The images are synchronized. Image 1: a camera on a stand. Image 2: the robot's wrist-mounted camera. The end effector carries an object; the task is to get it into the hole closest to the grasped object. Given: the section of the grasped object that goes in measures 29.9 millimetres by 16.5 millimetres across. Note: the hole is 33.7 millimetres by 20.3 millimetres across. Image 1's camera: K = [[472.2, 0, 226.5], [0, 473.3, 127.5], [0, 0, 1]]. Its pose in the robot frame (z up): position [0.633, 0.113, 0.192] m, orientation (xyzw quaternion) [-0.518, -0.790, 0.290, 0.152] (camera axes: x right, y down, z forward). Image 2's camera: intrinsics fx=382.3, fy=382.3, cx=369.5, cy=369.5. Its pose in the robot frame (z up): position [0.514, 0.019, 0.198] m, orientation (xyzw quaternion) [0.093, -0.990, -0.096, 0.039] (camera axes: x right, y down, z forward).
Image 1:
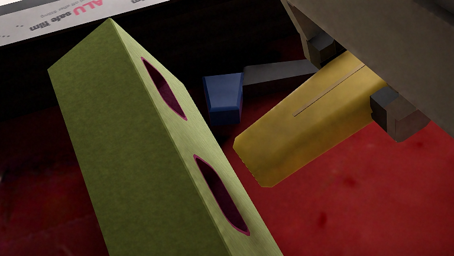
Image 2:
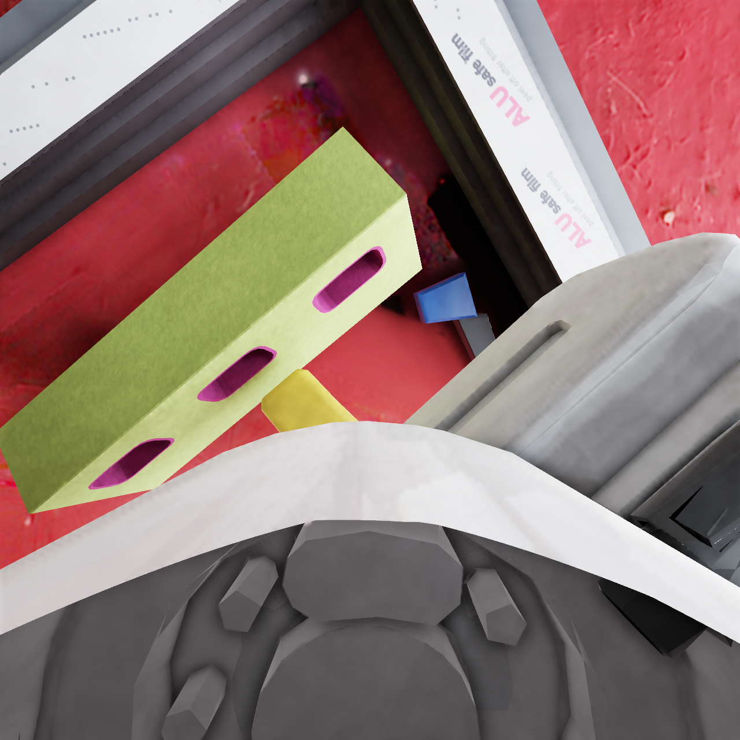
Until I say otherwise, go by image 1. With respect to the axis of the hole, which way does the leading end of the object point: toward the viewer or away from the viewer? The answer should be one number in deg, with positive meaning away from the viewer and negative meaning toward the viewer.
-9

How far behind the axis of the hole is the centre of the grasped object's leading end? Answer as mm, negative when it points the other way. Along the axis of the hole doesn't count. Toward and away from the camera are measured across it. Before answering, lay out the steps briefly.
Image 1: leading end at x=246, y=166, hole at x=221, y=193
Image 2: leading end at x=281, y=385, hole at x=238, y=374
Let g be the gap along the axis, d the offset away from image 1's camera, and s the offset downward in image 1
s ≈ -2.7 mm
In image 1 it looks 15.1 mm out along the axis: 0.97 g + 0.23 d = 15.1
In image 2 it looks 13.2 mm across the axis (right is positive): 0.78 d - 0.62 s = 13.2
Solving: g = 12.1 mm, d = 14.8 mm
So: +14.8

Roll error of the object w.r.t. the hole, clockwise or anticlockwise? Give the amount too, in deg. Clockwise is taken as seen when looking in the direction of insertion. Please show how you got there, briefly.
Across its leading end, its midline runs from x=234, y=150 to x=259, y=184
Matched to the hole, that would run from x=232, y=146 to x=261, y=187
So it's rolled about 13° clockwise
So: clockwise, 13°
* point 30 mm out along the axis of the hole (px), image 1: x=283, y=147
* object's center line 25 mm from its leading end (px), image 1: x=295, y=131
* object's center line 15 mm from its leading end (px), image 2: x=302, y=409
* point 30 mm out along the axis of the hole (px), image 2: x=274, y=430
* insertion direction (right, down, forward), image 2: [-0.59, -0.77, 0.25]
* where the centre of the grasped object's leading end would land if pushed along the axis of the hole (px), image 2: x=267, y=365
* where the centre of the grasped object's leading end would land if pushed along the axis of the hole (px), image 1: x=223, y=183
